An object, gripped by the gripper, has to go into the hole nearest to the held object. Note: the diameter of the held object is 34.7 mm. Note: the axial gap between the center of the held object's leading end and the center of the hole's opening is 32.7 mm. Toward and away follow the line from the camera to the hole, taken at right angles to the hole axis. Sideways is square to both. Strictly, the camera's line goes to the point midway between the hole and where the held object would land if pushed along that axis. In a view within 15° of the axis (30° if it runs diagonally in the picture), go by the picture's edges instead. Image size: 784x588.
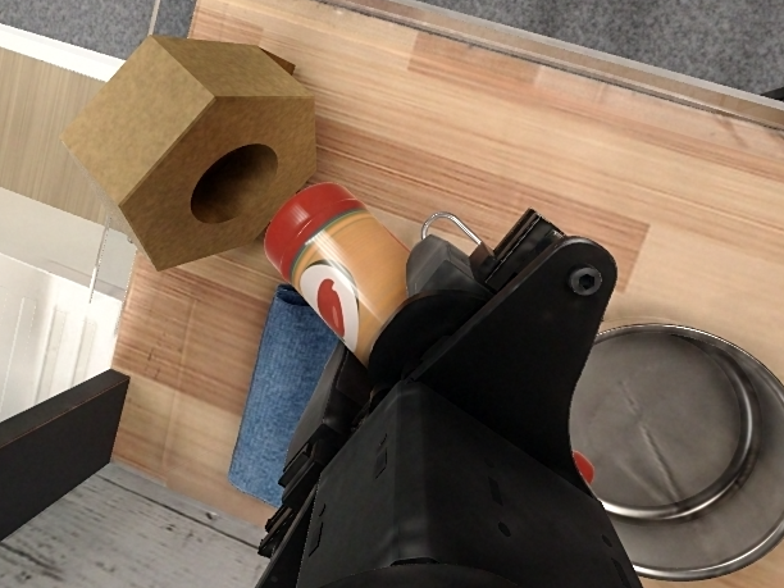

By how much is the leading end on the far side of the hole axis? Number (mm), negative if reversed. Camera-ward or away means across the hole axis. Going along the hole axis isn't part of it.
-9.5
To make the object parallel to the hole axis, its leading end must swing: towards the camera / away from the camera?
Towards
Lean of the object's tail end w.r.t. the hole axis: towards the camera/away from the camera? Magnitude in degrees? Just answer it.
Towards, 5 degrees
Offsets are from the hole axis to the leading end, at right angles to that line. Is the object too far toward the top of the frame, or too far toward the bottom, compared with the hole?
Too far toward the top
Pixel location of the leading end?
(303, 218)
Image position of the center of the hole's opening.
(236, 185)
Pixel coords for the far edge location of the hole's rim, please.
(256, 203)
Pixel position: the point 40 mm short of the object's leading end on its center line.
(384, 301)
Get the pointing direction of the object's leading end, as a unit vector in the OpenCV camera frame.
[-0.69, -0.62, 0.38]
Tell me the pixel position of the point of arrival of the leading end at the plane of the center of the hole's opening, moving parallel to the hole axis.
(242, 158)
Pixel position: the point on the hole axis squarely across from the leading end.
(295, 243)
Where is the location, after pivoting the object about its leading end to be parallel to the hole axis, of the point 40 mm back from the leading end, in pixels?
(388, 302)
